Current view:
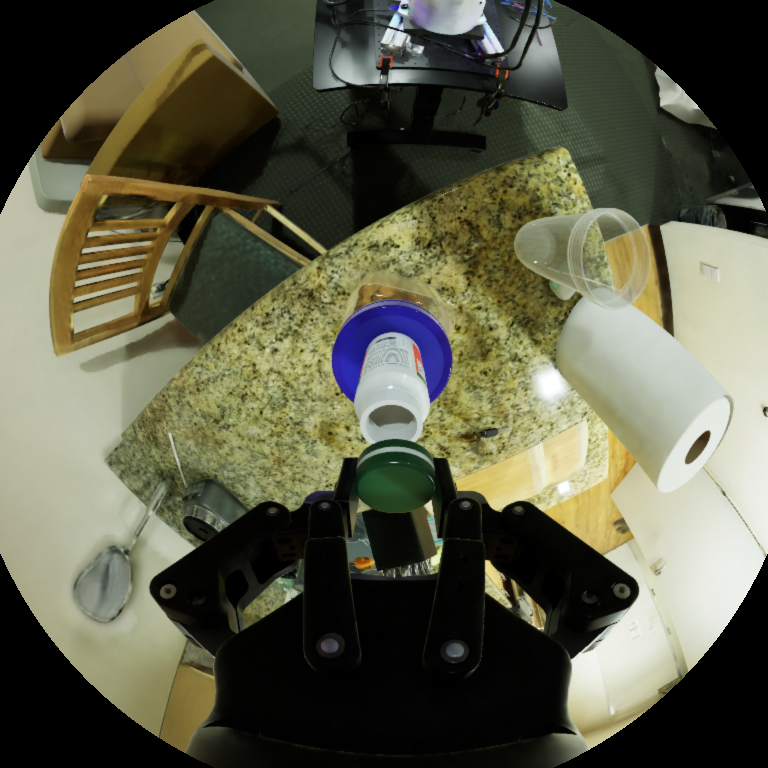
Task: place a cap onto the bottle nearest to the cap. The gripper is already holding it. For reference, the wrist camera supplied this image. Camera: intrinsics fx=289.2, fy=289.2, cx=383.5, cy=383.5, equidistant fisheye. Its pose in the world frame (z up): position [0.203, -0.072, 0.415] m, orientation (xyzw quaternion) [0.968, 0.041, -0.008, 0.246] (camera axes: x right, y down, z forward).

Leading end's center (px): (395, 467)
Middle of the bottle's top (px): (391, 426)
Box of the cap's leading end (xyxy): [357, 439, 434, 491]
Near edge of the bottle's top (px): (391, 399)
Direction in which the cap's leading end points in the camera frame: [0.05, -0.50, 0.87]
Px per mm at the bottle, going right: 1.7
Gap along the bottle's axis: 35.6 mm
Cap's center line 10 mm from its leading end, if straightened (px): (395, 482)
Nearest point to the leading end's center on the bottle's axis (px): (390, 469)
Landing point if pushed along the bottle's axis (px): (395, 425)
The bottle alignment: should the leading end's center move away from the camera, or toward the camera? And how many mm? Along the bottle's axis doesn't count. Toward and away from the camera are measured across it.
0.9 mm away
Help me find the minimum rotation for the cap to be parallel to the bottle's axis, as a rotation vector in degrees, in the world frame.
[-2, 0, 0]
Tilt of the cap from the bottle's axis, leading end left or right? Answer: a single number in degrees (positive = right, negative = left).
1
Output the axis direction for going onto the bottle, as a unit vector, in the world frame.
[0.00, 0.00, -1.00]
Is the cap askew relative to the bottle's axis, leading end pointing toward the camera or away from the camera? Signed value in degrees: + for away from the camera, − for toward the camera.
-2
